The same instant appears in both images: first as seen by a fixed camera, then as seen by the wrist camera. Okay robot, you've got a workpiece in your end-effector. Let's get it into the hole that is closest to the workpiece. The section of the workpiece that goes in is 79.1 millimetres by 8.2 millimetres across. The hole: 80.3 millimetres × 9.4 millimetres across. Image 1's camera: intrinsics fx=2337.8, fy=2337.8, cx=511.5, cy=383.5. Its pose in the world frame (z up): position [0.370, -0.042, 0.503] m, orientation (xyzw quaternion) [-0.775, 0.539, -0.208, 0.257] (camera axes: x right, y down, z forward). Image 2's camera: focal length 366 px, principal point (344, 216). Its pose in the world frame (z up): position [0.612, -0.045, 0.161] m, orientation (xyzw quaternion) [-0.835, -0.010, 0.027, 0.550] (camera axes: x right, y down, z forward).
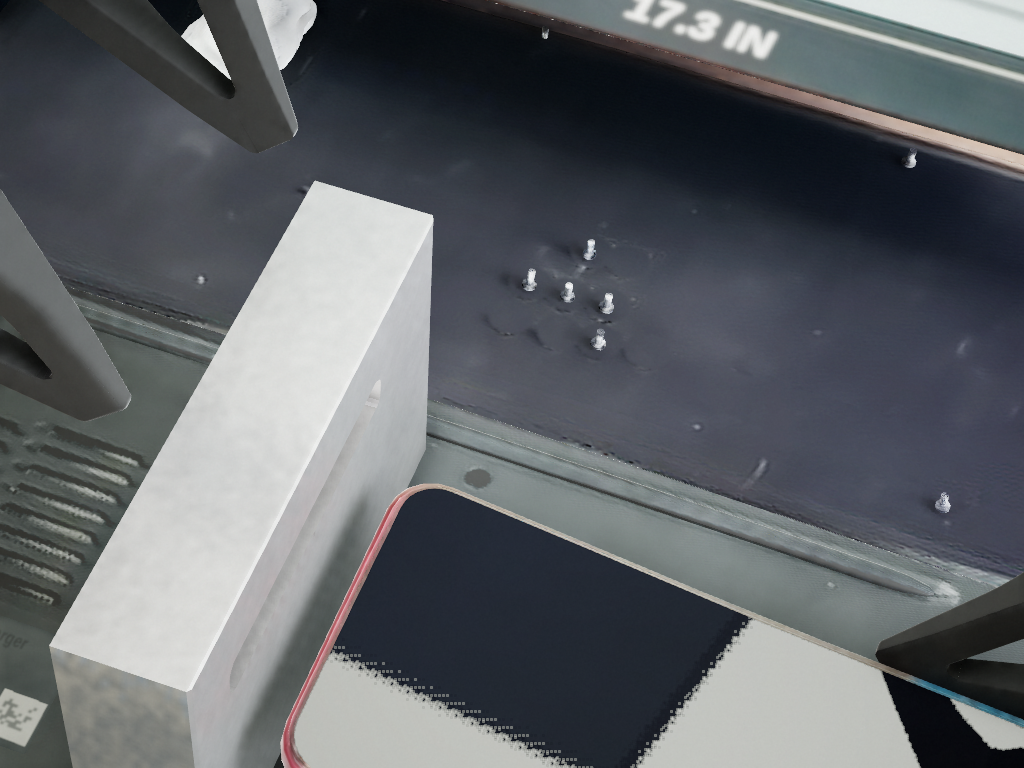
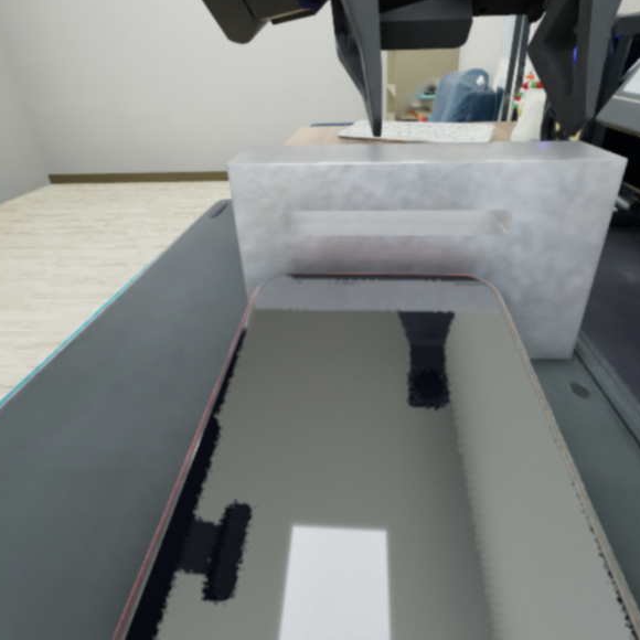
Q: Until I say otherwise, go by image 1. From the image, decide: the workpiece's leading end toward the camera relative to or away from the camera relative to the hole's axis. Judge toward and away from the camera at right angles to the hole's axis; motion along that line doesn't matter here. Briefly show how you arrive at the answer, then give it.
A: Image 1: leading end at (337, 614), hole at (308, 528)
Image 2: leading end at (374, 278), hole at (394, 223)
Let g be the gap along the axis, d the offset away from image 1's camera, and s the offset downward in image 1
s ≈ 15.0 mm
In image 1 it looks 11.1 mm out along the axis: 0.97 g + 0.24 d = 11.1
In image 2 it looks 17.6 mm out along the axis: 0.42 g + 0.85 d + 0.32 s = 17.6
Solving: g = 8.8 mm, d = 10.7 mm
Final answer: away
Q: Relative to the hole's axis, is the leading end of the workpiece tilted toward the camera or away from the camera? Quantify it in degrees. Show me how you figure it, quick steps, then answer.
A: If it were straight, the workpiece would be seen about 78° from end-on
It's seen about 84° from end-on
Its tail end leans 84 - 78 = 6° away from the camera, so its leading end points toward the camera
Final answer: toward, 6 degrees
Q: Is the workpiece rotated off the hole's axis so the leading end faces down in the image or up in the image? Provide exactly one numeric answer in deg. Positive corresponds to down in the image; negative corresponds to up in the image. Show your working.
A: Leading end at (337, 614)
50 mm back along its center line: (560, 703)
If it were straight, that would be at (564, 688)
The difference has a component of 15.9 px down in the image
At about 4.9 px/mm, that's 15.9 / 4.9 = 3.2 mm
Its tail end leans asin(3.2 / 50) = 4° that way, so its leading end points up in the image
Final answer: -4
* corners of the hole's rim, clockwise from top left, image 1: (380, 372), (380, 400), (230, 698), (228, 672)
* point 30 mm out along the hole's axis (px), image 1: (446, 572)
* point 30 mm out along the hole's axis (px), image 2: (402, 268)
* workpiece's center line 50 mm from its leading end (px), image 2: (381, 424)
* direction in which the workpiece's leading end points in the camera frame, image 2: [0.04, -0.51, 0.86]
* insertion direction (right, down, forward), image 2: [0.05, -0.40, 0.92]
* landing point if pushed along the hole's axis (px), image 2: (373, 265)
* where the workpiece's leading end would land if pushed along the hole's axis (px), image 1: (297, 601)
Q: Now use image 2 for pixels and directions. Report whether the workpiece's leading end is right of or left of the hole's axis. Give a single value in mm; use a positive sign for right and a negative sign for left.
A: -9.0
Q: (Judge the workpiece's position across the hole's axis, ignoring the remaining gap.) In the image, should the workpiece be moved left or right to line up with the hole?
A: Right
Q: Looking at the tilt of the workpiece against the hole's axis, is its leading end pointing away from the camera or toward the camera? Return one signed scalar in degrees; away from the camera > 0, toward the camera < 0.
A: -8
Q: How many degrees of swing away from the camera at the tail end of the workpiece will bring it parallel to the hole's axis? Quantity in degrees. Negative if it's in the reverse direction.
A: -8
